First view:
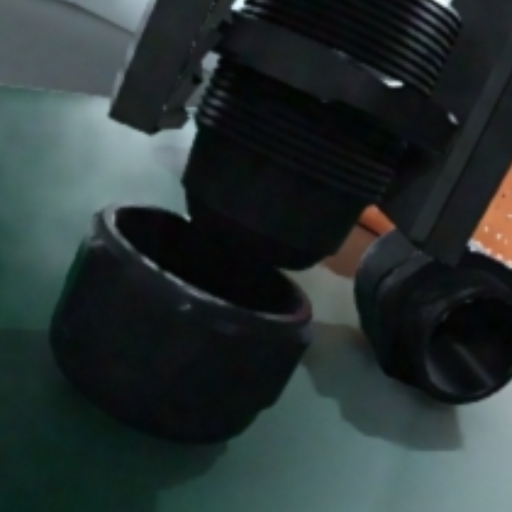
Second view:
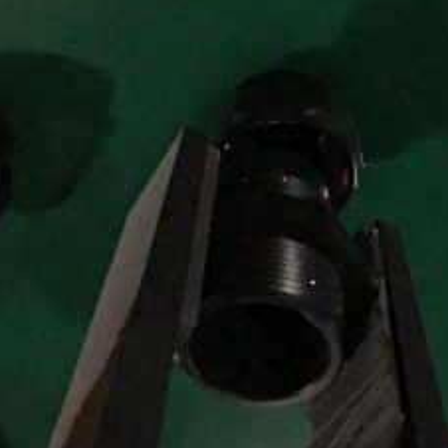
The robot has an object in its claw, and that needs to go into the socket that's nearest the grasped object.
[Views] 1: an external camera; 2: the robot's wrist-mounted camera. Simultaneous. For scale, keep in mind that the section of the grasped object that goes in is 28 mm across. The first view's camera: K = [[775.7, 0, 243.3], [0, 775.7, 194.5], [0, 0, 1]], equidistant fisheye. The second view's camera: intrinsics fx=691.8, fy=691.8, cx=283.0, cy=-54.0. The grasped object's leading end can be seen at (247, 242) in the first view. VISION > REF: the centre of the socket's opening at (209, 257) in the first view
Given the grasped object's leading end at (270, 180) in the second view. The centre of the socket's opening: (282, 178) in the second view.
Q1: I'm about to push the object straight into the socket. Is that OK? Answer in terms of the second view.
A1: No. Tilt the object's tail end 4° towards the camera, pivoting on its leading end. Shift the object 2.9 mm right and 3.2 mm away from the camera. Then guide it straight in.
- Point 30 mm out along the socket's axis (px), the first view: (294, 90)
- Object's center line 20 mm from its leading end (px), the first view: (300, 127)
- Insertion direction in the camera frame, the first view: [-0.44, 0.88, 0.19]
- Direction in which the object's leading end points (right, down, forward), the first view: [-0.41, 0.90, 0.14]
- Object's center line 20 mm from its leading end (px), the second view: (266, 245)
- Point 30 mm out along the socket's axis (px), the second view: (278, 269)
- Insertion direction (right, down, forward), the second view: [0.03, -0.35, 0.94]
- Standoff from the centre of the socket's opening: 5.3 mm
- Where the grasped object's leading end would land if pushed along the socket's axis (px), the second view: (271, 167)
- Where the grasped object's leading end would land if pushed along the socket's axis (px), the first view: (232, 270)
